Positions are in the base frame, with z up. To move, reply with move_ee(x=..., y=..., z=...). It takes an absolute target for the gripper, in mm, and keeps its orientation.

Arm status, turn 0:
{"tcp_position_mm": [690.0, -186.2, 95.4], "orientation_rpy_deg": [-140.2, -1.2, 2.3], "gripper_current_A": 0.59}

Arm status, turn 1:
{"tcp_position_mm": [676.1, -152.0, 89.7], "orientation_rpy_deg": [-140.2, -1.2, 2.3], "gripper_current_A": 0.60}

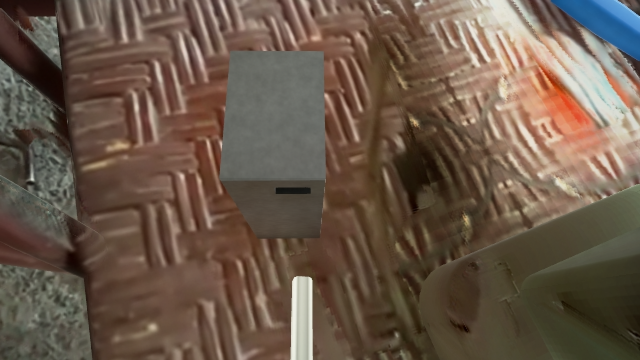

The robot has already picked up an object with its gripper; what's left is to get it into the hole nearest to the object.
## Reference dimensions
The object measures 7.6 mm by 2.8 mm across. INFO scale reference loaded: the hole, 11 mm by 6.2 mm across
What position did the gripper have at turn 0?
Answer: [690.0, -186.2, 95.4]

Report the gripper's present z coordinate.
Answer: 89.7 mm

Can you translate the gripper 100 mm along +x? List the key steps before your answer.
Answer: Now at [676.1, -152.0, 89.7]
Move by [100.0, 0.0, 0.0]
x: 676.1 + 100.0 = 776.1
y: -152.0 + 0.0 = -152.0
z: 89.7 + 0.0 = 89.7
Answer: move_ee(x=776.1, y=-152.0, z=89.7)

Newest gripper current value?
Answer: 0.60 A
